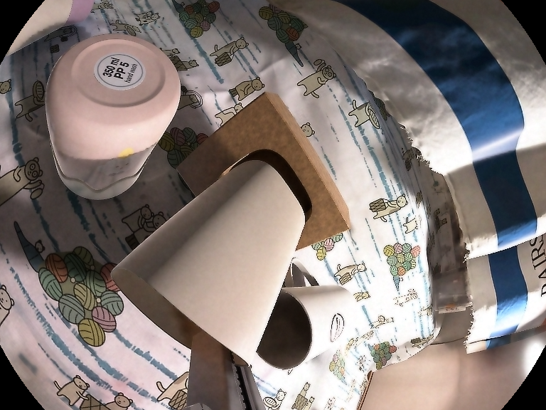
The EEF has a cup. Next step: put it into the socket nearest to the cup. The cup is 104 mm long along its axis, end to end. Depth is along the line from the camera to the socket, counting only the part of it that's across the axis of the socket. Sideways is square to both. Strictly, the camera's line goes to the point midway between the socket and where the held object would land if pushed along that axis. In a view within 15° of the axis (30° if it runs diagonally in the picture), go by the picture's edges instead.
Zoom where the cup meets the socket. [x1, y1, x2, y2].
[100, 20, 430, 350]
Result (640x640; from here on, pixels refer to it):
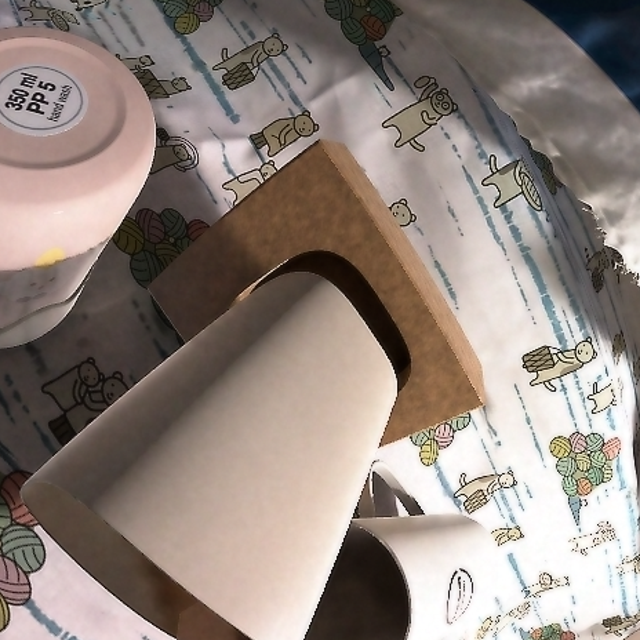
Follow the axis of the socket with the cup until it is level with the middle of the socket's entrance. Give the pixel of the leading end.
(307, 354)
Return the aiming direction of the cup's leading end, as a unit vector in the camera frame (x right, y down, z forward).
[0.34, -0.52, 0.79]
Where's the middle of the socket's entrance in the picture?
(312, 347)
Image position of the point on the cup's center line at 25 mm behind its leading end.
(275, 397)
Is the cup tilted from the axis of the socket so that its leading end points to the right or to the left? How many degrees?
1 deg right
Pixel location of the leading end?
(303, 360)
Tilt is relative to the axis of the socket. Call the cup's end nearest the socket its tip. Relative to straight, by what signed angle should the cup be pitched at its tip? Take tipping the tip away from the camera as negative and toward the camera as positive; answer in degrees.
-8°
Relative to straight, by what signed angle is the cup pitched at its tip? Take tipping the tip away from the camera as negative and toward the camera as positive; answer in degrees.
+8°
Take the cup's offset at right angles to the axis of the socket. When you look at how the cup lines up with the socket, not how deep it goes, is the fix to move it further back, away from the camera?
No
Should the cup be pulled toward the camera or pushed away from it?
pulled
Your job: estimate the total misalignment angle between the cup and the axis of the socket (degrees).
8
